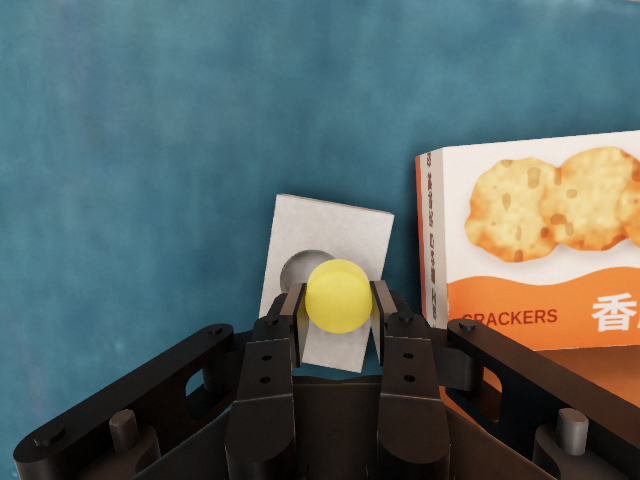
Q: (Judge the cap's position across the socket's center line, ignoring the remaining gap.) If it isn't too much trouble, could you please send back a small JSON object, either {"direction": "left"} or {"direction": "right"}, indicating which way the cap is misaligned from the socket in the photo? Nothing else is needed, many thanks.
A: {"direction": "right"}
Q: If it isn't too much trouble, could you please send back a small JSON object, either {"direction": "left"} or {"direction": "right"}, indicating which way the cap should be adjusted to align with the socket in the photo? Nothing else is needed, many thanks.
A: {"direction": "left"}
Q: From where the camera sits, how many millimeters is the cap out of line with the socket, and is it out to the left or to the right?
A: 13 mm, to the right
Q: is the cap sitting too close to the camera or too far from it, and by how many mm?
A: too close to the camera, 2 mm
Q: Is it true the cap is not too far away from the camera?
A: Yes
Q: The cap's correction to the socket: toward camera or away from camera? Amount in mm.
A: Away from camera, 2 mm.
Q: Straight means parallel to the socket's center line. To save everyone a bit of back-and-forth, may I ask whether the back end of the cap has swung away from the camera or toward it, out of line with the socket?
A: Away
